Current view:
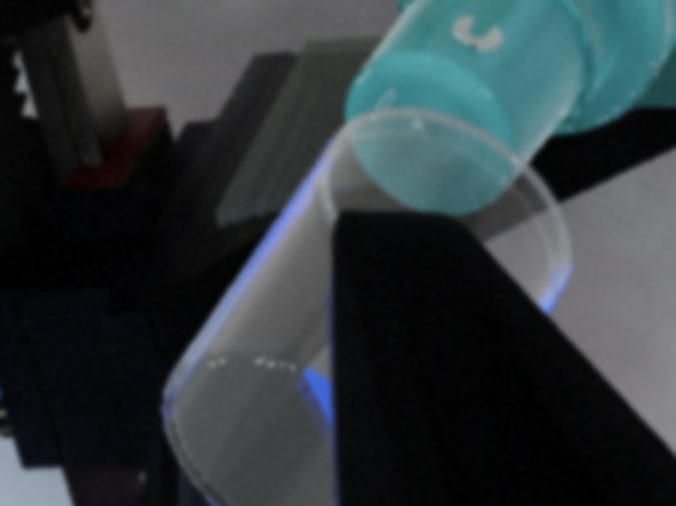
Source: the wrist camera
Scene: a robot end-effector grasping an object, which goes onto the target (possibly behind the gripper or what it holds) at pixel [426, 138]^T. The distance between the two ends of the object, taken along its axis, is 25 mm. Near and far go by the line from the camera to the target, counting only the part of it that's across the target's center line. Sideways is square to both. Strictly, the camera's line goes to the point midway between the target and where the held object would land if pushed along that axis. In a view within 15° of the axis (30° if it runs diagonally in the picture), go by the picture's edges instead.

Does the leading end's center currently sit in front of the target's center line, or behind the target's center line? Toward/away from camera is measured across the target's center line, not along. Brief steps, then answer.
Leading end at [443, 216], target at [426, 138]
Gap along the axis ≈ 4.4 mm
Pushed straight on, it lands at [465, 186]
Its miss has a component of 15.6 px away from the viewer
Scale that way ≈ 10.07 px/mm
Offset = 15.6 / 10.07 = 1.5 mm
Answer: behind
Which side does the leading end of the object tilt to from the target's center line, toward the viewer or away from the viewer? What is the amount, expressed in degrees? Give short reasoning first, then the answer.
If it were straight, the object would be seen about 41° from end-on
It's seen about 49° from end-on
Its back end leans 49 - 41 = 8° away from the viewer, so its leading end points toward the viewer
Answer: toward, 8 degrees
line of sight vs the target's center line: 39 degrees
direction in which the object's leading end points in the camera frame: [0.41, -0.49, 0.77]
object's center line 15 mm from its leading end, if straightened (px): [361, 336]
